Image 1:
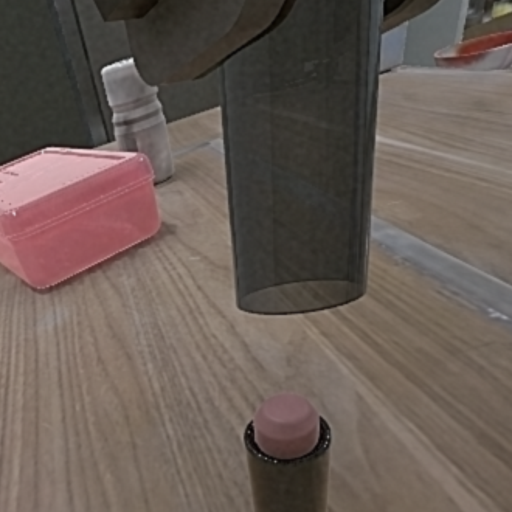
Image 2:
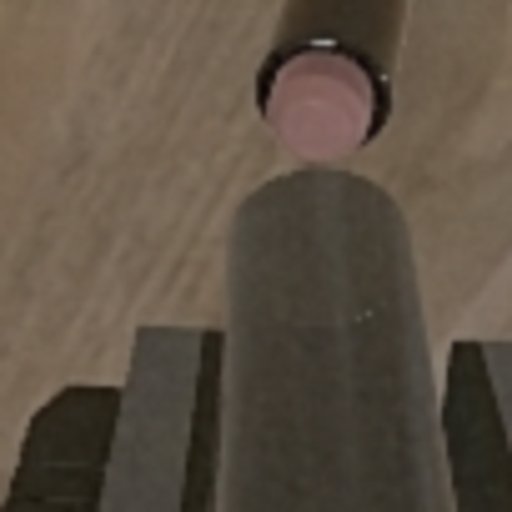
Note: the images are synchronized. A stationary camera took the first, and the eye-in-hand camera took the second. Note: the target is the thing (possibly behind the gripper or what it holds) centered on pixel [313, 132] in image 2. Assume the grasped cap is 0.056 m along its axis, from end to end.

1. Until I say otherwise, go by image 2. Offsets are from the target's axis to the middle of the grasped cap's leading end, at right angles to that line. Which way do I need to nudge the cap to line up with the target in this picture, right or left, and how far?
Left, 3.5 mm

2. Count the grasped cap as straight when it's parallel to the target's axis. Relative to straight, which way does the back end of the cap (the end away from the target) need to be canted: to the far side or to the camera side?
Far side

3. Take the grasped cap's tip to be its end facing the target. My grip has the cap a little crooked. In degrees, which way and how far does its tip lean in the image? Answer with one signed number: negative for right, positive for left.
8°

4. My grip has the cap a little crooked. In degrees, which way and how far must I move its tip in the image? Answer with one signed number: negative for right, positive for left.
-8°
